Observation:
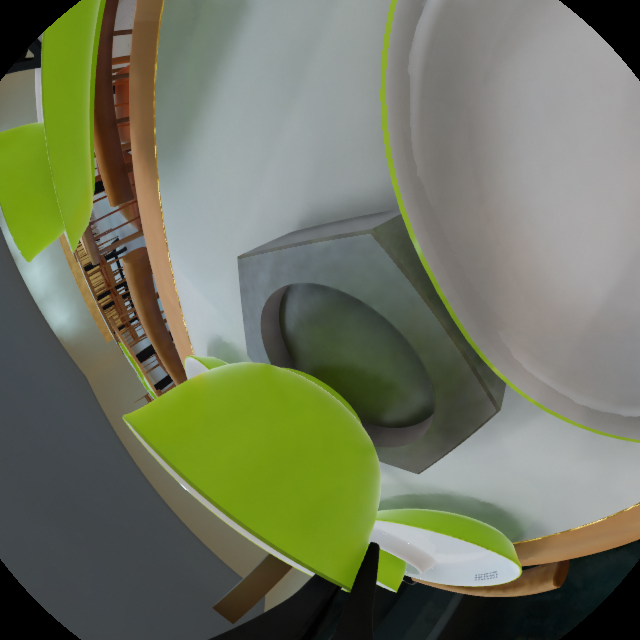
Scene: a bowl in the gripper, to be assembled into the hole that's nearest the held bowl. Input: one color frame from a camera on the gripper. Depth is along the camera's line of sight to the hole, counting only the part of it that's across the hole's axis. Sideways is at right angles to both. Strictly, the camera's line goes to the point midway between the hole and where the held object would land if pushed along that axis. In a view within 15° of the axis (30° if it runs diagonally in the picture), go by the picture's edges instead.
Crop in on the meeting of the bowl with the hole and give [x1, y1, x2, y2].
[170, 160, 530, 520]
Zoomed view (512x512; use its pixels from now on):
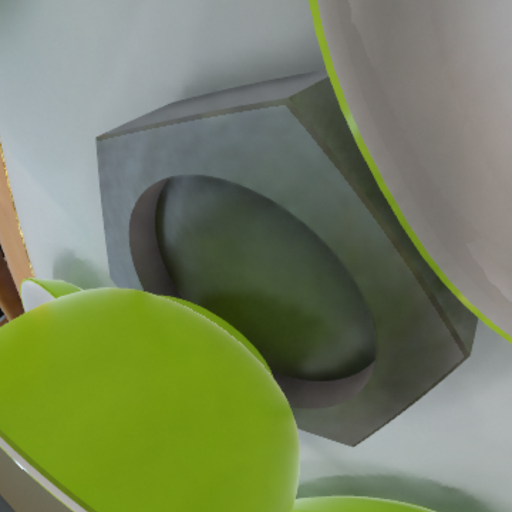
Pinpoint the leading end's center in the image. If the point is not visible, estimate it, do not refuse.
(197, 362)
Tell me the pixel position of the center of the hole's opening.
(233, 311)
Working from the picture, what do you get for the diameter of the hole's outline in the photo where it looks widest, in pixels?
294 px
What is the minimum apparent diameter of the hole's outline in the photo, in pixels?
172 px
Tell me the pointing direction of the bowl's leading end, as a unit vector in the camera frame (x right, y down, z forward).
[0.49, -0.50, 0.71]
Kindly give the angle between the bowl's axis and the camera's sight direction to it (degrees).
61°
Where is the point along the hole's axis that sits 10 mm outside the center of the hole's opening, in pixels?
(213, 333)
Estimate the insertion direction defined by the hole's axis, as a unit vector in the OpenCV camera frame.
[0.60, -0.50, 0.62]
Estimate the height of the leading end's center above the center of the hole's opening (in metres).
0.0068 m
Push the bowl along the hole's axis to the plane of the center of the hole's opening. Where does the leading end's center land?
(208, 349)
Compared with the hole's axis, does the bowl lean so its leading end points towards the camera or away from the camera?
Away
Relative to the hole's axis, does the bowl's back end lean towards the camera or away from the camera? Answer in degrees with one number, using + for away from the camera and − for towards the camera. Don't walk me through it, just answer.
-6
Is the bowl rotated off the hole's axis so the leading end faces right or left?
Left
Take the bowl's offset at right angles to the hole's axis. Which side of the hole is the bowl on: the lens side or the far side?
the far side
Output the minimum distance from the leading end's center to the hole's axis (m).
0.0309 m
